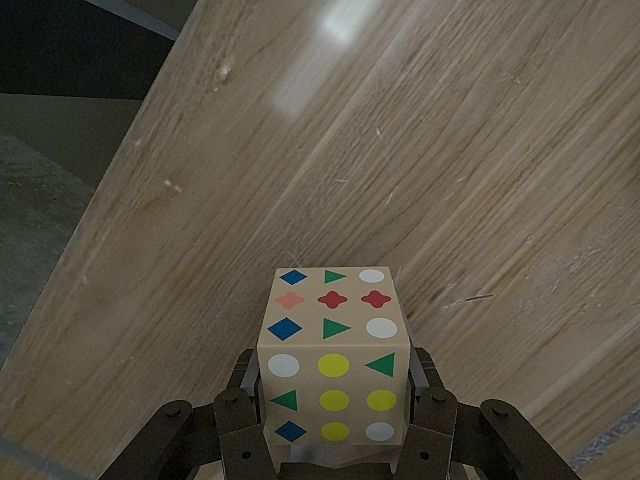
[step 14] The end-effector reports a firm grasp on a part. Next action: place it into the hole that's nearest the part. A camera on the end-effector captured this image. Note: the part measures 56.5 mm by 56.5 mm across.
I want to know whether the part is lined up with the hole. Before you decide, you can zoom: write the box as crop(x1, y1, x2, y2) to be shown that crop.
crop(190, 200, 470, 480)
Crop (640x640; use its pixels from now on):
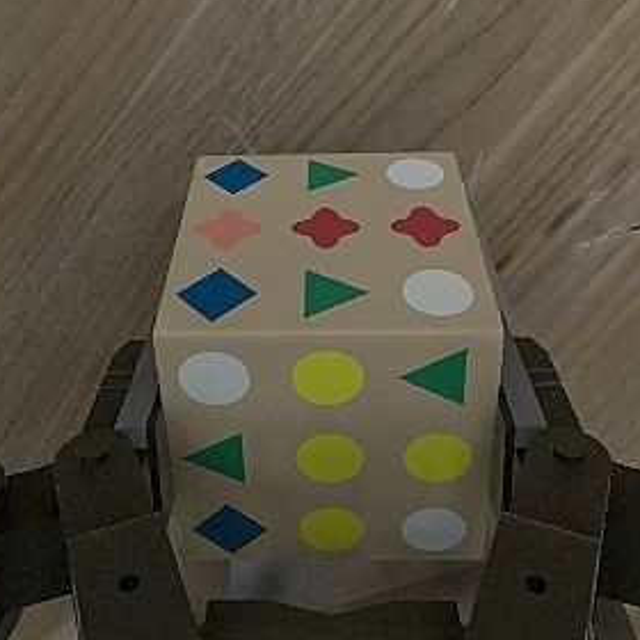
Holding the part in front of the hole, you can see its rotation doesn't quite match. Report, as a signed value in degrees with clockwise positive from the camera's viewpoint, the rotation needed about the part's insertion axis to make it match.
-2 degrees
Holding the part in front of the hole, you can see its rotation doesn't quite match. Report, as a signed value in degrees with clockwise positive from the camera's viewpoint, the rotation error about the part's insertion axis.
+2 degrees
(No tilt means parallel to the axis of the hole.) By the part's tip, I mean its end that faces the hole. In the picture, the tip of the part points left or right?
left
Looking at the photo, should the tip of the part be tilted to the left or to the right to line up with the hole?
To the right.
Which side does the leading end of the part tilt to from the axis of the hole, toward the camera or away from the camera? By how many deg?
13° away
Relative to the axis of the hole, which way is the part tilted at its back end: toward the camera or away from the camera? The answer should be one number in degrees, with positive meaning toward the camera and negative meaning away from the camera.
13
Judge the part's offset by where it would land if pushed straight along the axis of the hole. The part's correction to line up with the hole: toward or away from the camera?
Away
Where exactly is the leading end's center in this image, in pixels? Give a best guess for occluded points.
[330, 440]
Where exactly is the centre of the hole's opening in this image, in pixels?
[358, 474]
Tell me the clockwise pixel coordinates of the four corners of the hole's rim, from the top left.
[245, 419], [462, 349], [518, 553], [223, 637]
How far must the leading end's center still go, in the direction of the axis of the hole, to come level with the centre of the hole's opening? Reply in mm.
14.9 mm
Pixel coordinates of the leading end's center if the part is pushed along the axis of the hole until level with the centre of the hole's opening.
[355, 490]
